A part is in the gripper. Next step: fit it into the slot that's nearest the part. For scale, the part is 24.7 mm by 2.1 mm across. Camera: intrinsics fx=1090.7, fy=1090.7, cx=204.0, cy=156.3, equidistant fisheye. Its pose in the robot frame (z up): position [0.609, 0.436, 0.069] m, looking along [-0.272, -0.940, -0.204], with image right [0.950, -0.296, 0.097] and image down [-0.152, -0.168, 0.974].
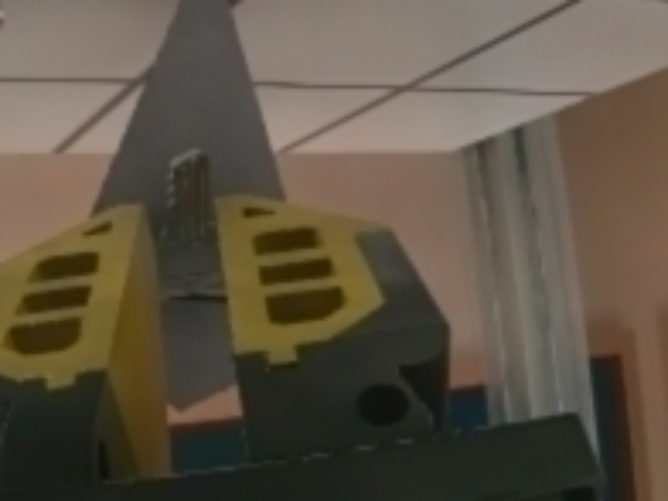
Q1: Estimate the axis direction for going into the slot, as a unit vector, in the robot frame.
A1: [-0.32, -0.95, 0.00]
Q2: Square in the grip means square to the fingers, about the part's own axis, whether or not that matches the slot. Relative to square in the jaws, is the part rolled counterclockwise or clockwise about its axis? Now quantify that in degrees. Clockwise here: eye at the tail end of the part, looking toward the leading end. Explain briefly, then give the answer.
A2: Across its leading end, its midline runs from (137, 299) to (239, 281)
Square in the fingers, that would run from (137, 294) to (240, 285)
So it's rolled about 5° counterclockwise
Final answer: counterclockwise, 5°
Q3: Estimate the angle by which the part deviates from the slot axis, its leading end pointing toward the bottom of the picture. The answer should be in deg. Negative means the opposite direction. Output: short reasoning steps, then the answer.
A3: Leading end at (188, 290)
50 mm back along its center line: (186, 160)
If it were straight, that would be at (192, 261)
The difference has a component of 103.5 px toward the top of the picture
At about 6.5 px/mm, that's 103.5 / 6.5 = 15.9 mm
Its tail end leans asin(15.9 / 50) = 19° that way, so its leading end points toward the bottom of the picture
Final answer: 19
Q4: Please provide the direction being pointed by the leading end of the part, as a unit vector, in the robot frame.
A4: [-0.32, -0.89, 0.32]
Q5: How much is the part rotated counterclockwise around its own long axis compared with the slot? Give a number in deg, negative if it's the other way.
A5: 14
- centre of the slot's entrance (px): (188, 290)
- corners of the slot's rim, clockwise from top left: (122, 276), (255, 283), (254, 303), (121, 296)
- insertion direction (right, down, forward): [-0.03, 0.21, 0.98]
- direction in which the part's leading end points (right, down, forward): [-0.01, 0.51, 0.86]
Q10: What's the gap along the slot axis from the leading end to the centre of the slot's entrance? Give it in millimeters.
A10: Can't tell exactly when looking along the axis: probably 0 to 12 mm. A look from the side would help.
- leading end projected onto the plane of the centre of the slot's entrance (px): (188, 292)
